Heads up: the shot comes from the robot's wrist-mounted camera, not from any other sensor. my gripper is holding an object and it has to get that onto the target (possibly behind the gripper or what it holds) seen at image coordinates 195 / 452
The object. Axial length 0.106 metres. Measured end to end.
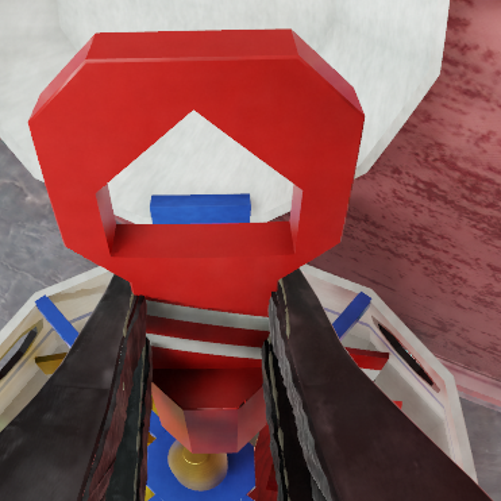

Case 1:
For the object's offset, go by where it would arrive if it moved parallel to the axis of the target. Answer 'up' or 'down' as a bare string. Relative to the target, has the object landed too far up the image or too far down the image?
up
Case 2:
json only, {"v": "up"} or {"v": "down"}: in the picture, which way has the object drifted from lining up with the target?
{"v": "up"}
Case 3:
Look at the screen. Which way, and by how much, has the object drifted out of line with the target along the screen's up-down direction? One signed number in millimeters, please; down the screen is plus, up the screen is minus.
-9.6 mm
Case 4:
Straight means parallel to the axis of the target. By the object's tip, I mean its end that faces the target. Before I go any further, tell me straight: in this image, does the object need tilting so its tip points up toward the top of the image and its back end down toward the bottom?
Yes
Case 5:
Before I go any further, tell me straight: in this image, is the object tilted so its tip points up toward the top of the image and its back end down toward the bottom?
No
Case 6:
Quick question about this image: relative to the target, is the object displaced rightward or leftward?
It's displaced rightward.
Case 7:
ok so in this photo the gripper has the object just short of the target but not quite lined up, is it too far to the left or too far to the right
too far to the right
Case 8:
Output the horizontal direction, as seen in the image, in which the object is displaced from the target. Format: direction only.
right
